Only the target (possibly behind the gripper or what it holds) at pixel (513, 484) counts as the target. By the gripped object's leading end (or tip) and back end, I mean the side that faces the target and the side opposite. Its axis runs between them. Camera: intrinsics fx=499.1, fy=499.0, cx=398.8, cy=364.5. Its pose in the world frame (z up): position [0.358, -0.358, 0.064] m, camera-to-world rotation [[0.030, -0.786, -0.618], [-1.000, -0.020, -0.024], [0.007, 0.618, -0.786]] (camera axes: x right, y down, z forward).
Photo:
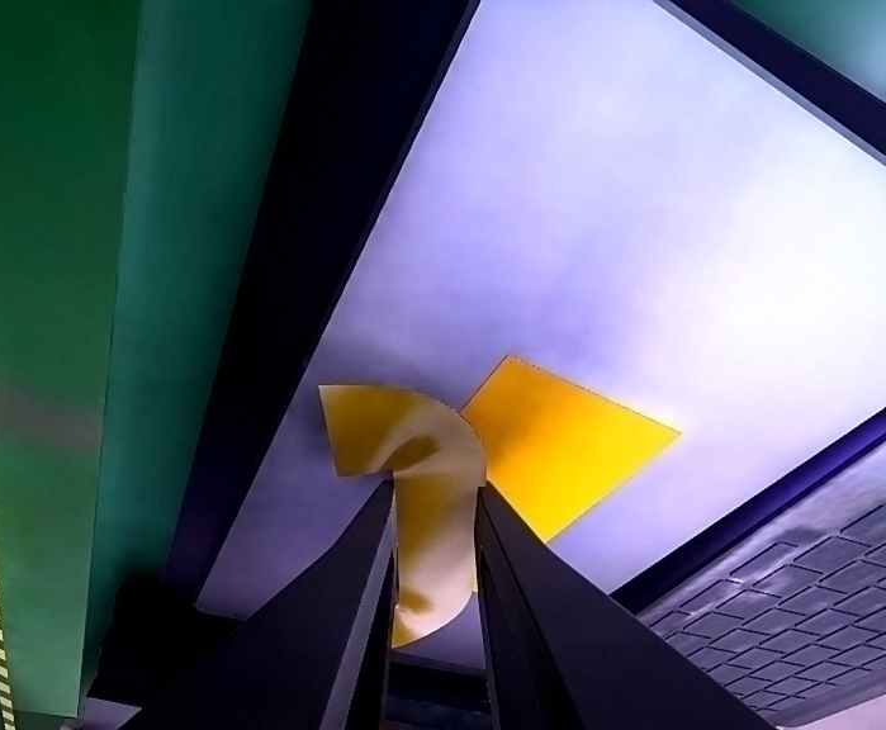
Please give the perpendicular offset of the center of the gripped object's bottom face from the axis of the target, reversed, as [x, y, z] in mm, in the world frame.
[6.1, -24.0, 0.0]

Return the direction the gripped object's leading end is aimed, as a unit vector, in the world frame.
[0.02, 0.11, -0.99]

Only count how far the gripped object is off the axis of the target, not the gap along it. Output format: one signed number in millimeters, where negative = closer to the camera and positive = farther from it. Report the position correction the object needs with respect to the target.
-1.3

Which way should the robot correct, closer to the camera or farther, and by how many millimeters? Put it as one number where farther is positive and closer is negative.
-1.3 mm

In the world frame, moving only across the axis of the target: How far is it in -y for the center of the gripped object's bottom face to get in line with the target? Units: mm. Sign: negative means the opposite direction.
24.0

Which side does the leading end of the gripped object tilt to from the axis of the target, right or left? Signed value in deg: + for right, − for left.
-6

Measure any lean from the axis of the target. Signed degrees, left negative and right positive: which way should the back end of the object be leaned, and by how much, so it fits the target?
-6°

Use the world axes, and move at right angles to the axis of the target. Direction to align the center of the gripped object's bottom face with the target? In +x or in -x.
+x

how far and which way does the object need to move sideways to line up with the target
24.7 mm right

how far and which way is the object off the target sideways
24.7 mm left

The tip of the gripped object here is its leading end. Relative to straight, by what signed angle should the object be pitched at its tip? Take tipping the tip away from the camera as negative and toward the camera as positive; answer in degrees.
-2°

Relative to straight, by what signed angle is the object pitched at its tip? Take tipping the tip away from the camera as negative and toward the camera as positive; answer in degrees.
+2°

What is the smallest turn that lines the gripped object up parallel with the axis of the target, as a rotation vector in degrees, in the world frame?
[-6, 1, 0]
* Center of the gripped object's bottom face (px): (419, 539)
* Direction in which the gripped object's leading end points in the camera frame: [-0.12, -0.63, 0.77]
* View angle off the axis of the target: 53°
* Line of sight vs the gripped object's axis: 59°
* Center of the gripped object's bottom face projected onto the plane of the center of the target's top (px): (417, 498)
